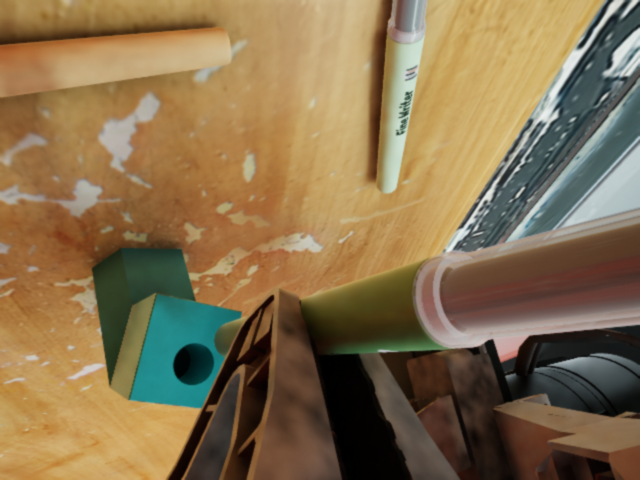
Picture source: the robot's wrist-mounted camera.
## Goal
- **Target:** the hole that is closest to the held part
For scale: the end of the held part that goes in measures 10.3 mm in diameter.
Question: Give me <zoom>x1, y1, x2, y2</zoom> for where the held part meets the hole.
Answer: <zoom>130, 250, 290, 410</zoom>
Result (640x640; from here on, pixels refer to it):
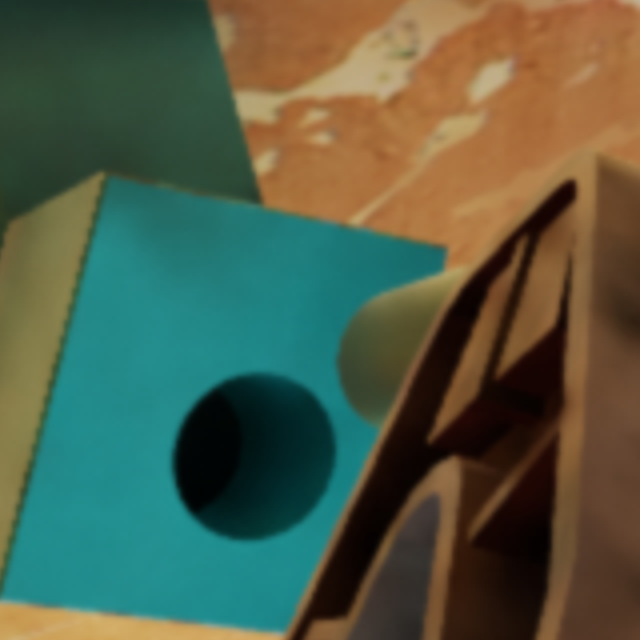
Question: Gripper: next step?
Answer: Tilt the held part's back end 3 degrees toward the bottom of the picture, pivoting on its leading end. Move the held part 6.5 mm toward the bottom of the picture and 5.1 mm nearer to the camera. Then push it straight in.
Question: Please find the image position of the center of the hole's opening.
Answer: (256, 455)
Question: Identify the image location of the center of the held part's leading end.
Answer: (400, 361)
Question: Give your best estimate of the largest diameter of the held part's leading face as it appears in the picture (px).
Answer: 144
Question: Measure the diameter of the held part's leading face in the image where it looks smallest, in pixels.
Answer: 134
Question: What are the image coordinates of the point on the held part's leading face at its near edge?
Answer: (331, 359)
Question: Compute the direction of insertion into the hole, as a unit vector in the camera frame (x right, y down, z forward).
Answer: [-0.50, 0.20, 0.84]
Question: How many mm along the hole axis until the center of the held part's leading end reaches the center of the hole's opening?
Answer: Hard to tell from nearly end-on: about 12 to 27 mm. A look from the side would help.
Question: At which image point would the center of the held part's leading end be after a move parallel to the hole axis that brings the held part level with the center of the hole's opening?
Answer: (333, 365)
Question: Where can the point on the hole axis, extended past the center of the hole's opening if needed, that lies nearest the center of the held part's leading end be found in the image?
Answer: (316, 462)
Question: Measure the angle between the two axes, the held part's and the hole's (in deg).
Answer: 3
